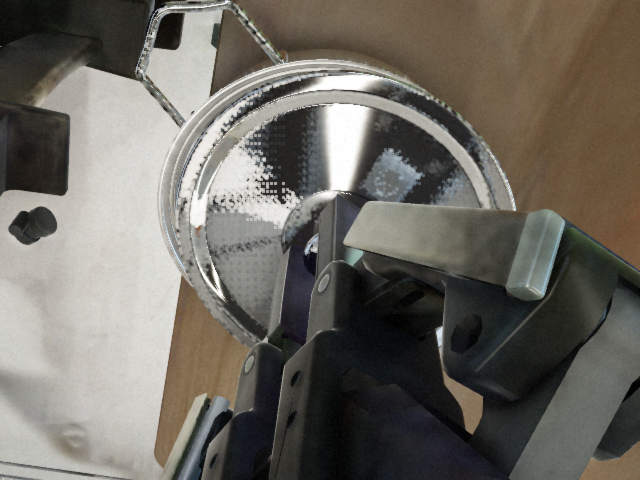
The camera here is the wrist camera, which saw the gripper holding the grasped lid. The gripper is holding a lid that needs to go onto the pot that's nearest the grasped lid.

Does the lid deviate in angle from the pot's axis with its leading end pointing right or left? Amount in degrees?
9.0° right
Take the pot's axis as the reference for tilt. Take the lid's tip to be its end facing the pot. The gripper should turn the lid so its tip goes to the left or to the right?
So the tip goes to the left.
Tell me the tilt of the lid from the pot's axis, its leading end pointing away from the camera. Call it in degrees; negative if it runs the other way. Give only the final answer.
7.7
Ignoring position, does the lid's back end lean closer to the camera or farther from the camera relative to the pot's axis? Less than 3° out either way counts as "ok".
closer
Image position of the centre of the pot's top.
(322, 220)
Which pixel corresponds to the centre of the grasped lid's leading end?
(340, 241)
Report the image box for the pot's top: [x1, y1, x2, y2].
[158, 59, 486, 341]
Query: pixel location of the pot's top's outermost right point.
(487, 217)
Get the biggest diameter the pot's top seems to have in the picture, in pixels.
330
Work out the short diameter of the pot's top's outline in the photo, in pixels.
280
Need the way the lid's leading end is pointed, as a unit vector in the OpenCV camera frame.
[0.16, -0.44, 0.88]
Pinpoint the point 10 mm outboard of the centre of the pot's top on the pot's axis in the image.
(322, 239)
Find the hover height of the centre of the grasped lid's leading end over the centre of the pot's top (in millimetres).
10.8
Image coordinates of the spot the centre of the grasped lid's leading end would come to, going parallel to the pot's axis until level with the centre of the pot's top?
(339, 220)
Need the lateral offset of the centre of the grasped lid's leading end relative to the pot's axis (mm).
5.3
